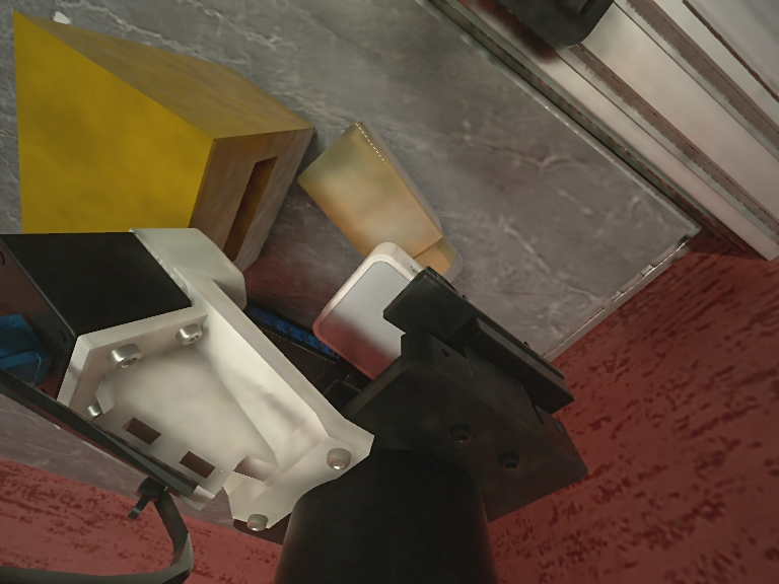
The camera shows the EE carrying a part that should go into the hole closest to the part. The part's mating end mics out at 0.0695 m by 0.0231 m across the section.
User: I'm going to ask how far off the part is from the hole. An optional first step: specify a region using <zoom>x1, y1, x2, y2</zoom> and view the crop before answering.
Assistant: <zoom>130, 100, 420, 390</zoom>
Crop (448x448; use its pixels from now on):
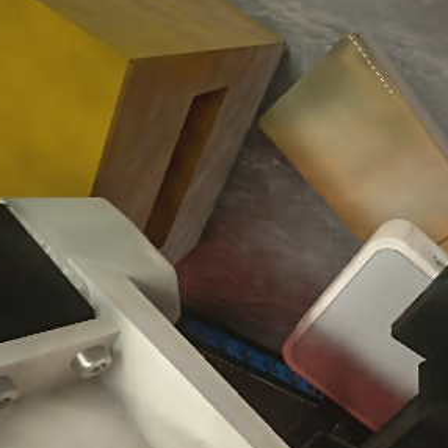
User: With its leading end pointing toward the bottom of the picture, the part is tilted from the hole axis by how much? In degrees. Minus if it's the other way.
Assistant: -8
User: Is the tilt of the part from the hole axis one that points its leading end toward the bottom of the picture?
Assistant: no
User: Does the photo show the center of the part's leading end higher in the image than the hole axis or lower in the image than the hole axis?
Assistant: lower
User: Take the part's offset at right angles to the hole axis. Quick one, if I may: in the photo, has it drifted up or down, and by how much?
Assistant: Down, 2.6 mm
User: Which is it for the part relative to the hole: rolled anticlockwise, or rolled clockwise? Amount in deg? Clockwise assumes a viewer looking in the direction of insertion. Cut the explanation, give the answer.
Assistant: 2° clockwise
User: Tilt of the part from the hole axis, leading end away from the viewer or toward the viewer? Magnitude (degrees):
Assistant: 2° away
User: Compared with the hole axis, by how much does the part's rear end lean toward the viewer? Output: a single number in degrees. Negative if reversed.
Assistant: 2
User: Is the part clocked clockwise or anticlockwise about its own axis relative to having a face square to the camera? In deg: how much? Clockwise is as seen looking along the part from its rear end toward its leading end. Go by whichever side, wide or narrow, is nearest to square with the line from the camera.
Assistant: 30° anticlockwise
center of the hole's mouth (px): x=176, y=183
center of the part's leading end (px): x=332, y=284
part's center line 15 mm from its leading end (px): x=363, y=309
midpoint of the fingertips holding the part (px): x=408, y=338
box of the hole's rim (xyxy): [127, 85, 229, 275]
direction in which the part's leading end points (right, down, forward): [-0.76, -0.62, -0.18]
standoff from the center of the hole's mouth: 63.9 mm
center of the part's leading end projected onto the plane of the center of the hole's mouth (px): x=169, y=188
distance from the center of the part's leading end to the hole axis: 5.0 mm
